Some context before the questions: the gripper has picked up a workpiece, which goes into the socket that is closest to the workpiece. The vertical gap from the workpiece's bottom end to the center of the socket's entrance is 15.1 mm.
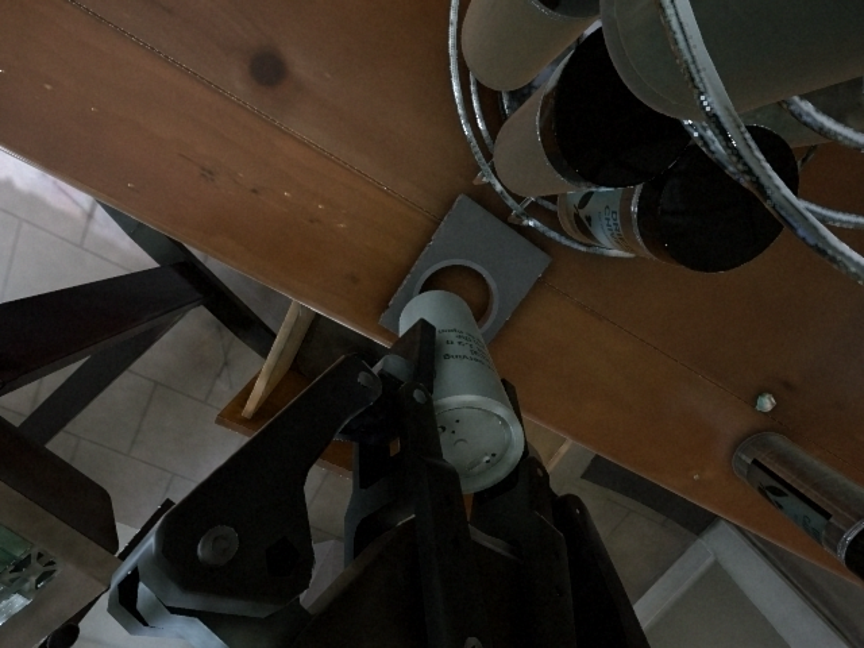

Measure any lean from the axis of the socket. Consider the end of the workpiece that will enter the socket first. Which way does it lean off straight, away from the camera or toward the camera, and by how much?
Toward the camera, 8.9°

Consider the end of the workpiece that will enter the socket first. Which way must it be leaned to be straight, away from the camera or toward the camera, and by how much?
Away from the camera, 8.9°

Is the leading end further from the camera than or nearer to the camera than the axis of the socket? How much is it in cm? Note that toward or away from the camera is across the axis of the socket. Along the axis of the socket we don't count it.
Further, 0.43 cm
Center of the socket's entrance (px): (455, 302)
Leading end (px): (436, 323)
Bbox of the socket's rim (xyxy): [417, 264, 493, 338]
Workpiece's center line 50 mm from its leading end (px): (447, 374)
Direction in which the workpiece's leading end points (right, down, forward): [-0.08, -0.44, 0.89]
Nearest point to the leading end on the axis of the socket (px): (458, 309)
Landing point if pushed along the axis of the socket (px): (434, 316)
